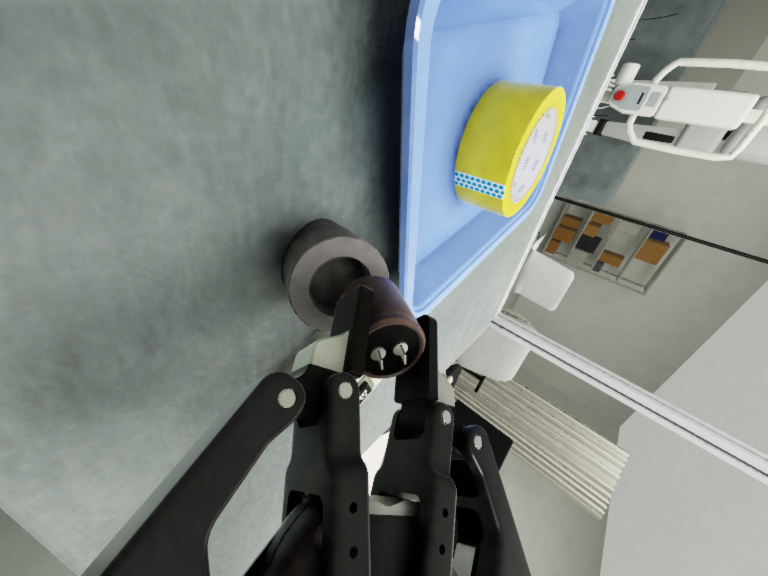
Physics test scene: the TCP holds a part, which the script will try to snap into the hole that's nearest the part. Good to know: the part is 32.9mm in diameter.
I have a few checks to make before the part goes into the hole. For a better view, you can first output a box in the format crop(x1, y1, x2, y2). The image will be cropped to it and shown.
crop(280, 220, 440, 380)
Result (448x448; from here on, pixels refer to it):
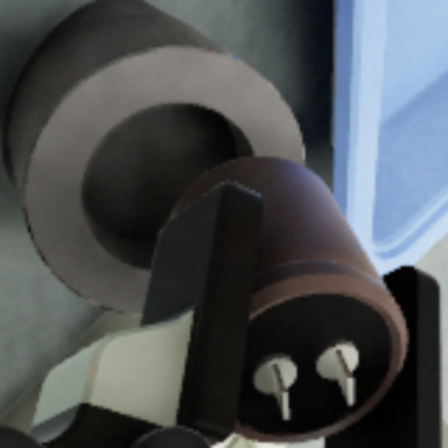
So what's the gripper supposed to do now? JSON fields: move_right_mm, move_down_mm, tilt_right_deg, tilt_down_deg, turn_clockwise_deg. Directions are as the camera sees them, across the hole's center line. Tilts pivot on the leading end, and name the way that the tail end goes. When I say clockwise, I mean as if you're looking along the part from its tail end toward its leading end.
{"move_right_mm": -12.2, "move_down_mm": -6.3, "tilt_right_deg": 7, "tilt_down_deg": -8, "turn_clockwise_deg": 0}
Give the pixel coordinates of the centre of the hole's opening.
(173, 190)
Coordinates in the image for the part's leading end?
(251, 230)
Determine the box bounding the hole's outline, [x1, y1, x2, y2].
[81, 103, 259, 271]
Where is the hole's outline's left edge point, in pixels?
(81, 203)
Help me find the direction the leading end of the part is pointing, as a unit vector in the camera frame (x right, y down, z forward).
[-0.25, -0.49, 0.83]
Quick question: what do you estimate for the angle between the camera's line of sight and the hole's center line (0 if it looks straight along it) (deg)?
25
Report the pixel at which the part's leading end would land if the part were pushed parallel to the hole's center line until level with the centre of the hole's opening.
(235, 210)
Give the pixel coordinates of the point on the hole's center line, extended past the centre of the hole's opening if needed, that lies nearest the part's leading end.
(187, 209)
